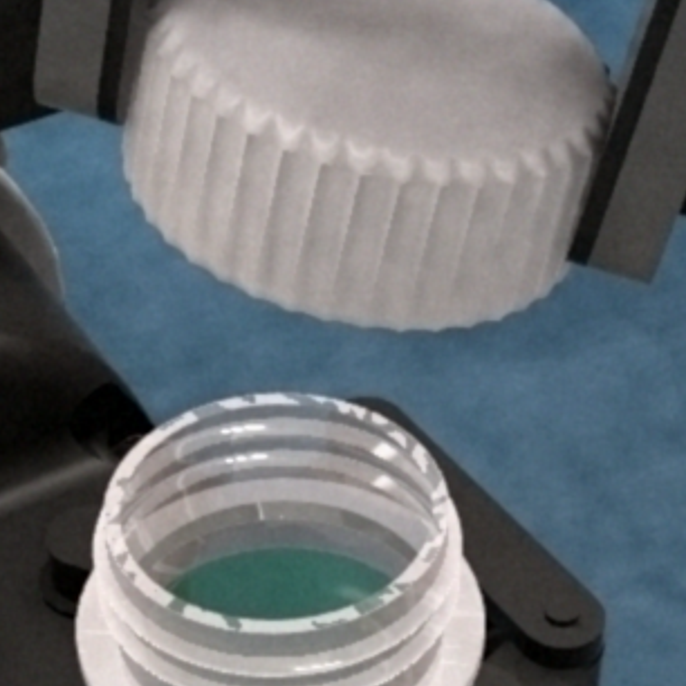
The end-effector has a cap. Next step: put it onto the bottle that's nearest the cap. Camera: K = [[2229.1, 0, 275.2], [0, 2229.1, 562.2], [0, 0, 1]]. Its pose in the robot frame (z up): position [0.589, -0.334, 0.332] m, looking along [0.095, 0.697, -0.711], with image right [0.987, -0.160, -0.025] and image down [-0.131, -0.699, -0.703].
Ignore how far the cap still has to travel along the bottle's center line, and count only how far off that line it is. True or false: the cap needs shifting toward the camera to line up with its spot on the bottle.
True

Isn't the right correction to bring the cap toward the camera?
Yes

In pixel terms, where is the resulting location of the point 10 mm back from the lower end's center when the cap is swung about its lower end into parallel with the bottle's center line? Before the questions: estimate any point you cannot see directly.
(351, 84)

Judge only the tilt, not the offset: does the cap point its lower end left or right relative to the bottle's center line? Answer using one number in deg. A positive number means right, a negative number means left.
-12

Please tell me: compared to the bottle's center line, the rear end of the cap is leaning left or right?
Right

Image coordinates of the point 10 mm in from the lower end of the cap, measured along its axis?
(378, 82)

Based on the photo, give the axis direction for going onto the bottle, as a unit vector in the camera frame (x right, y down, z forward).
[0.02, 0.70, 0.71]

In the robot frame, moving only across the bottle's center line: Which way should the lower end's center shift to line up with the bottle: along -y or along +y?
-y

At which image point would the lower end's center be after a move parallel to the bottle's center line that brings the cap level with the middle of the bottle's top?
(351, 470)

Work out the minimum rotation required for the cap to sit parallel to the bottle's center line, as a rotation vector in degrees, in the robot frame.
[2, -12, 0]

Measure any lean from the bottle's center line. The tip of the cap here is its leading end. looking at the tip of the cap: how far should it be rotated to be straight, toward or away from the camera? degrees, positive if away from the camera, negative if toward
+4°

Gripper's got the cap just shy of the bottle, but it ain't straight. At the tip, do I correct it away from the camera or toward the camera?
Away

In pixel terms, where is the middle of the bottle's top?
(276, 506)

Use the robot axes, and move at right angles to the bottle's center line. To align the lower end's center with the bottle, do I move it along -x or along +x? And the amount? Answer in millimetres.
-x, 7.3 mm

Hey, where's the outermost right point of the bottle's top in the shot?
(450, 503)

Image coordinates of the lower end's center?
(351, 192)

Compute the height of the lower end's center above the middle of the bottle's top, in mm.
30.0 mm

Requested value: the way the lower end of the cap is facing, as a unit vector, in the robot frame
[-0.22, -0.03, -0.98]

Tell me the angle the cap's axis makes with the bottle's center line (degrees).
13 deg
